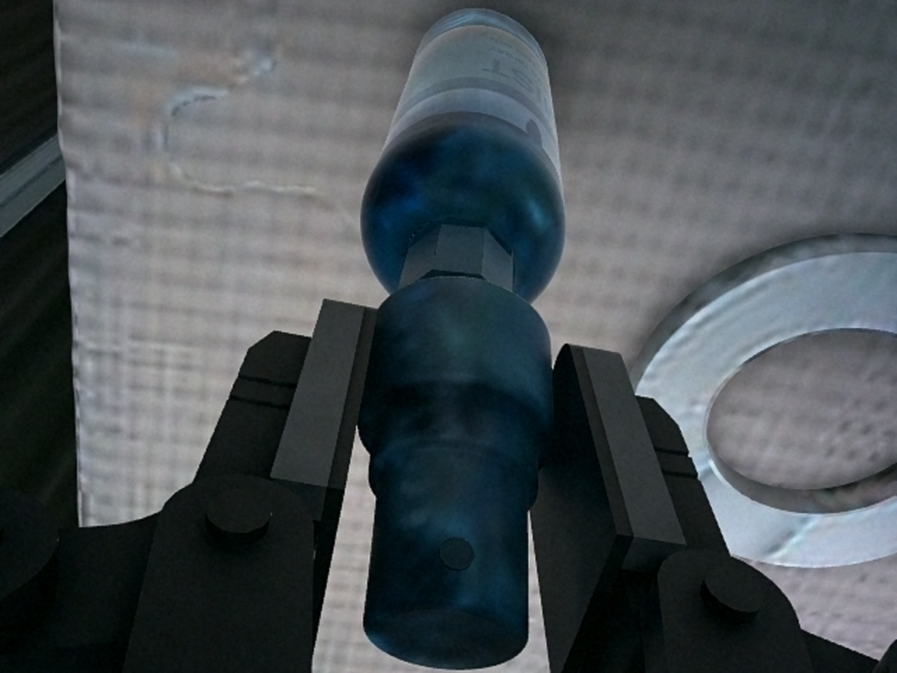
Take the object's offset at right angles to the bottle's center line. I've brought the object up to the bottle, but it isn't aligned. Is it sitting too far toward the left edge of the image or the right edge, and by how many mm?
The right edge, 2 mm
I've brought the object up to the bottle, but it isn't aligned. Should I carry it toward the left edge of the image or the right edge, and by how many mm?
The left edge, 2 mm
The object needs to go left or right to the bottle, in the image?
Left
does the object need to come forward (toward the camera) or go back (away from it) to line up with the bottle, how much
back, 7 mm
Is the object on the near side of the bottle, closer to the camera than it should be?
Yes
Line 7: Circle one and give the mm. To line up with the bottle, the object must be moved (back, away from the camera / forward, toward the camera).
Back, away from the camera, 7 mm
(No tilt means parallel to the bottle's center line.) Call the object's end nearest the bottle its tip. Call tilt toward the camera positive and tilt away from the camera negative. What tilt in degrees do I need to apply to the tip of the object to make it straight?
-15°
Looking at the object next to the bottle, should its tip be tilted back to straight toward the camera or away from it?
Its tip should be tilted back away from the camera.
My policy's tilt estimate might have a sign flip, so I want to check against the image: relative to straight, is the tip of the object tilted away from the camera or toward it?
The tip is tilted toward the camera.
